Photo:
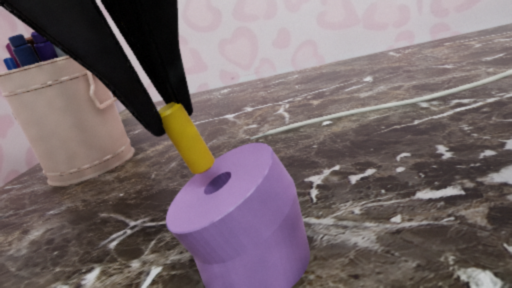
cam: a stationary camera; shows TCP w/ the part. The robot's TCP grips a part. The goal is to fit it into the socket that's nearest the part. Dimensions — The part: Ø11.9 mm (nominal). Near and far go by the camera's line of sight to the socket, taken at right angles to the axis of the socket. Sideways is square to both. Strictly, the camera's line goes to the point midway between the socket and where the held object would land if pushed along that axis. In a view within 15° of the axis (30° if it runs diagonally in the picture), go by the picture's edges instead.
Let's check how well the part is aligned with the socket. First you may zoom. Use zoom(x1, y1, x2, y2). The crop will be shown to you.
zoom(120, 60, 270, 210)
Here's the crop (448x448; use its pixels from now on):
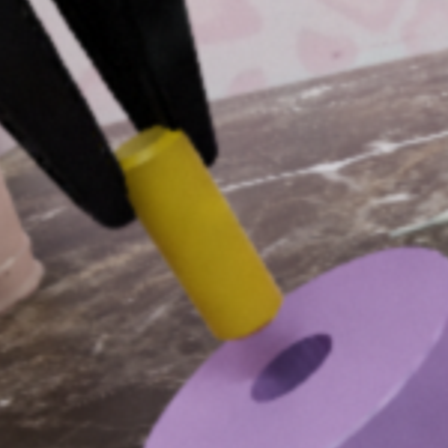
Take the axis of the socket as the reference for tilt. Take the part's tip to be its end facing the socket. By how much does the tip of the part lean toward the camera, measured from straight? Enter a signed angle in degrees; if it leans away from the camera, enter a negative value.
-5°
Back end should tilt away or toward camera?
away
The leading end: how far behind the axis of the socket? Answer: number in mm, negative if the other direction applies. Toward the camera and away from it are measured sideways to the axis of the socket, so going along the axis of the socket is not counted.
4.2
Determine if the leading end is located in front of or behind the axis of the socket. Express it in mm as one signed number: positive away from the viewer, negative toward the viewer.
4.2
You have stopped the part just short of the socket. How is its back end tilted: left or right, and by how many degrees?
Right, 6°
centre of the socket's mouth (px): (291, 367)
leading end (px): (252, 320)
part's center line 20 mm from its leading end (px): (184, 212)
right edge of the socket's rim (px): (330, 336)
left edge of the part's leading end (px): (218, 342)
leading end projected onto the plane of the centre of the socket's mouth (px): (283, 360)
